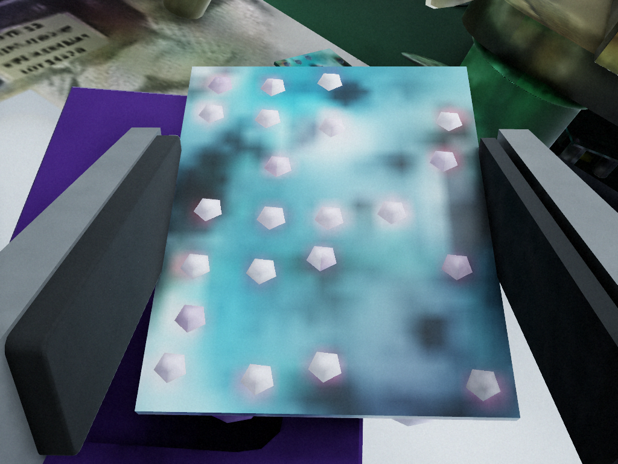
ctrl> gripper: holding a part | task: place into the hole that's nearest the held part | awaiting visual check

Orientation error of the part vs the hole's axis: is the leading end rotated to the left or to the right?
Right
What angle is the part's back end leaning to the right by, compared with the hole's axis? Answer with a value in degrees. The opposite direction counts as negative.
-4
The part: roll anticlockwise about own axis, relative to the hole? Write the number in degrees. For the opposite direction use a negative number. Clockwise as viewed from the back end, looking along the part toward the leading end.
+2
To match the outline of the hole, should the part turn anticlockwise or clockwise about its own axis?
Clockwise
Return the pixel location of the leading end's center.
x=324, y=269
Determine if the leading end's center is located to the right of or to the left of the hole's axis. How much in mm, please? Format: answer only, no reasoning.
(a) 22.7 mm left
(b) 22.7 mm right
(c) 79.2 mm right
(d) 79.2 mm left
b
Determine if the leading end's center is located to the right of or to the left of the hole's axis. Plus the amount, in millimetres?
Right, 22.7 mm
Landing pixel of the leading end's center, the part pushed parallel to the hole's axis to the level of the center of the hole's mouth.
x=324, y=275
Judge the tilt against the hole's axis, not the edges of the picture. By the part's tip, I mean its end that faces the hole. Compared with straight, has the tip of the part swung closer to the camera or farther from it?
farther
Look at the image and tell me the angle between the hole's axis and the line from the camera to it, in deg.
29°
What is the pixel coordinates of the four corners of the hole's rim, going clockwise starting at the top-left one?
x=104, y=151, x=306, y=167, x=279, y=458, x=10, y=436
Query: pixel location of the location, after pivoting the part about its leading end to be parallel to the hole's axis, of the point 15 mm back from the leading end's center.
x=331, y=216
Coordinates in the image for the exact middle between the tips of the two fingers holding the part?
x=327, y=174
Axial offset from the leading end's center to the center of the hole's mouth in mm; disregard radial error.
2.2 mm
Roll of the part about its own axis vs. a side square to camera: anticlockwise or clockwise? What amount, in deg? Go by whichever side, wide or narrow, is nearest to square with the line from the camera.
Clockwise, 1°
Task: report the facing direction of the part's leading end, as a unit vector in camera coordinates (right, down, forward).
[0.02, 0.50, 0.87]
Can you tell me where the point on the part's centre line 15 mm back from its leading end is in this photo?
x=325, y=219
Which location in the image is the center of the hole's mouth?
x=179, y=282
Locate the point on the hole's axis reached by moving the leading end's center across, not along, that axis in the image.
x=177, y=276
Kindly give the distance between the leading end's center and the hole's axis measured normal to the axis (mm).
22.7 mm
